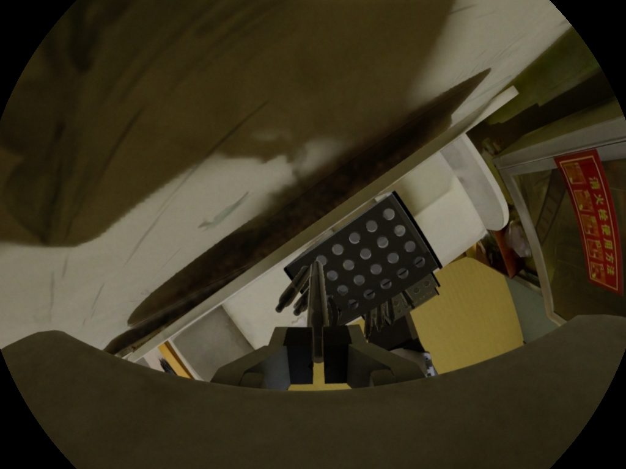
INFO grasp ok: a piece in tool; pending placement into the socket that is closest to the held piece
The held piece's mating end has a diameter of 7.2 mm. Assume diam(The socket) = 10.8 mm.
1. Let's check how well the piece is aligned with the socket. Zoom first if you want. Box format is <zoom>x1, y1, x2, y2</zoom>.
<zoom>280, 210, 380, 310</zoom>
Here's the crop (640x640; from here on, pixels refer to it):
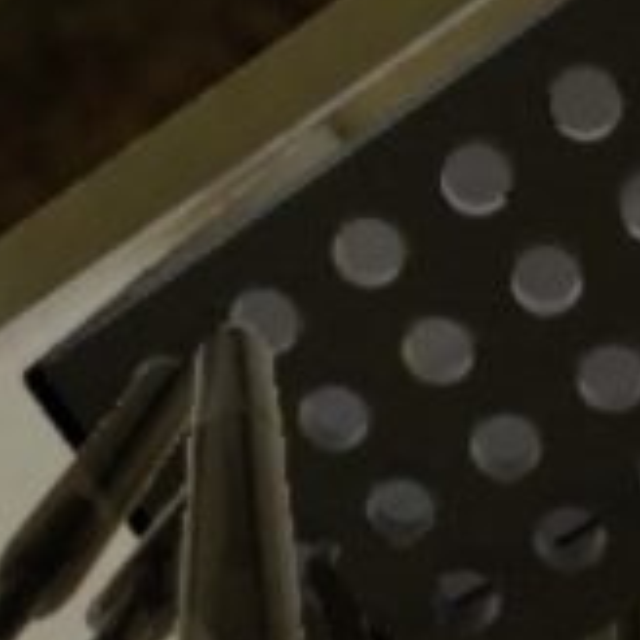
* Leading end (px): (233, 331)
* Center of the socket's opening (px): (264, 323)
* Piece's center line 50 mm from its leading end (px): (235, 441)
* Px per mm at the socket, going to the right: 6.2
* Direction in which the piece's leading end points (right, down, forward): [0.01, -0.14, 0.99]
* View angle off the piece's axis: 15°
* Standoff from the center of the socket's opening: 15.7 mm
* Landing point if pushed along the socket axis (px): (254, 307)
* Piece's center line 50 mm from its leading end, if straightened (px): (145, 433)
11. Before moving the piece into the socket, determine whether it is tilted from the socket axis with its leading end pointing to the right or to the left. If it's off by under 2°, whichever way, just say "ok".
Left
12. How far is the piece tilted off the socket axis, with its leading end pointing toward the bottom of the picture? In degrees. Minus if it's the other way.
-1
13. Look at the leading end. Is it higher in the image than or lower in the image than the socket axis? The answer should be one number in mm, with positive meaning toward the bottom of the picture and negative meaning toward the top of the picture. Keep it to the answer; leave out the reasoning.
-2.4
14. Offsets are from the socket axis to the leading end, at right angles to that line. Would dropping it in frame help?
Yes
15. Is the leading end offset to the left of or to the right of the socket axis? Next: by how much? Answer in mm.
Left, 1.6 mm
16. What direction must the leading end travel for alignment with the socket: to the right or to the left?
Right
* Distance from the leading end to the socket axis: 2.9 mm
